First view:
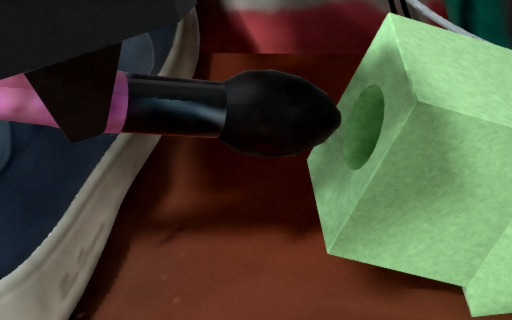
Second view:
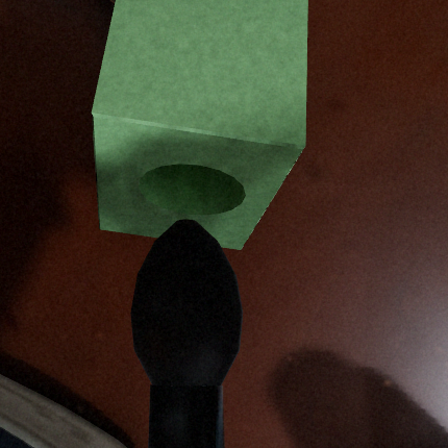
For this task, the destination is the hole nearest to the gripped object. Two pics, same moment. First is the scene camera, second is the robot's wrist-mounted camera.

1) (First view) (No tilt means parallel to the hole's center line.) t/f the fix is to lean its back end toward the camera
false

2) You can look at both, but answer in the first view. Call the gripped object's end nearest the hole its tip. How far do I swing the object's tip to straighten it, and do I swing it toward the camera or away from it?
2°, toward the camera

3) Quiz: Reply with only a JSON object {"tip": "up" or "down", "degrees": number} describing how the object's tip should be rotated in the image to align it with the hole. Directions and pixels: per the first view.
{"tip": "down", "degrees": 10}

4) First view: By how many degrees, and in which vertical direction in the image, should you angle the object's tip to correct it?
10° down

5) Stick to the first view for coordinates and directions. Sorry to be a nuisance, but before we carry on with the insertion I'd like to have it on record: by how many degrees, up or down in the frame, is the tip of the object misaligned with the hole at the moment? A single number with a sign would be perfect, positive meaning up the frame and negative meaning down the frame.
+10°
